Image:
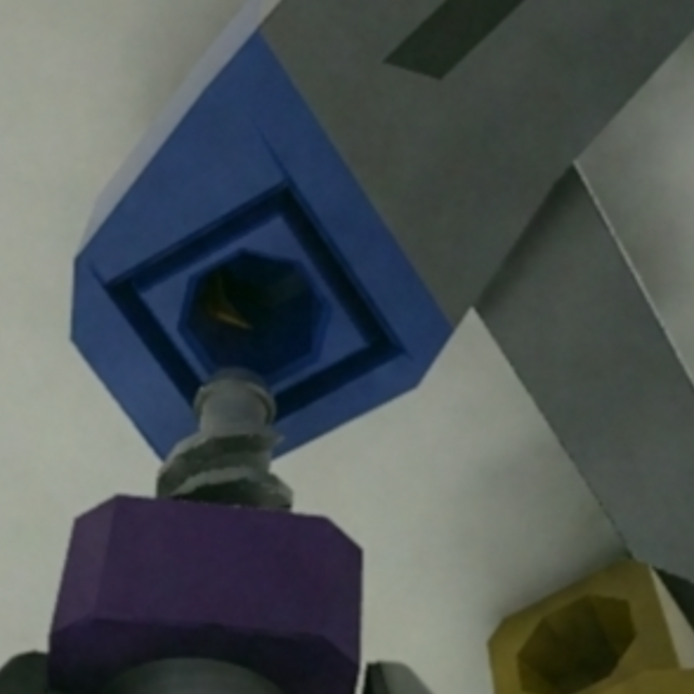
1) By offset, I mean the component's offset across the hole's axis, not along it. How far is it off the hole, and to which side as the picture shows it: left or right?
0.9 mm to the left
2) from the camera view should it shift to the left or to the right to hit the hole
to the right
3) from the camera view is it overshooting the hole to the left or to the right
to the left
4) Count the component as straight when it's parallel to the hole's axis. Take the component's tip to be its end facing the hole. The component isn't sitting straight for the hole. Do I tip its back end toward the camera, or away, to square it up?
Toward
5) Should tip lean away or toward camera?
away
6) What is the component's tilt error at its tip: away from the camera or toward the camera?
The tip is off by 13.8° toward the camera.
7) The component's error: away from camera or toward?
Away from the camera.
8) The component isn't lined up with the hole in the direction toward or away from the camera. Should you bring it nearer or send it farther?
Nearer
